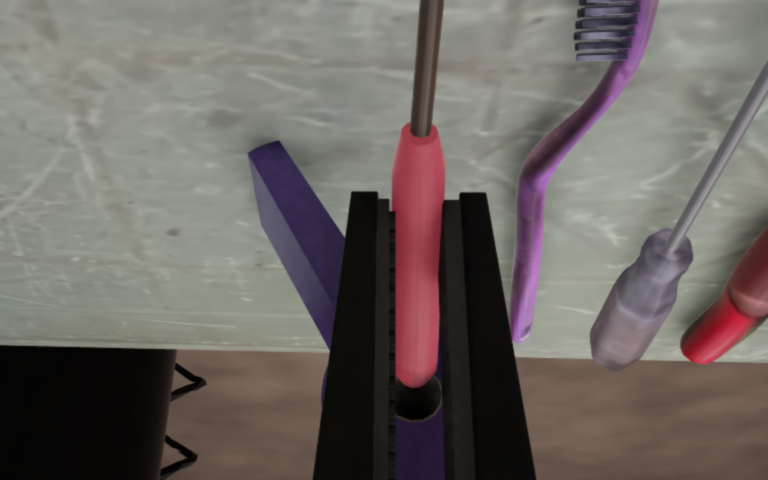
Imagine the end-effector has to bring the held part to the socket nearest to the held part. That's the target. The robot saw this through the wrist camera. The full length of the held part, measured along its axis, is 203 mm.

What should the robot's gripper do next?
Swing the held part's tail end 2.2 deg to the right and 9.9 deg toward the viewer, pivoting on its leading end. Move the held part 3.8 mm toward the viewer. Then guide it straight in.
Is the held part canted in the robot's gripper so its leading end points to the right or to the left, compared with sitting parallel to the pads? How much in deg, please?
Left, 0.8 deg
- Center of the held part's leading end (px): (414, 374)
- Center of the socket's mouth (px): (413, 394)
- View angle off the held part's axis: 32.1 deg
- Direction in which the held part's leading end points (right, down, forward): [-0.01, 0.65, 0.76]
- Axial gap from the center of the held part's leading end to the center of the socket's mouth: 2.0 mm
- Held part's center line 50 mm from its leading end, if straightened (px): (428, 265)
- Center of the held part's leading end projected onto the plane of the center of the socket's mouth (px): (413, 377)
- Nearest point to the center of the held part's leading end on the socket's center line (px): (414, 390)
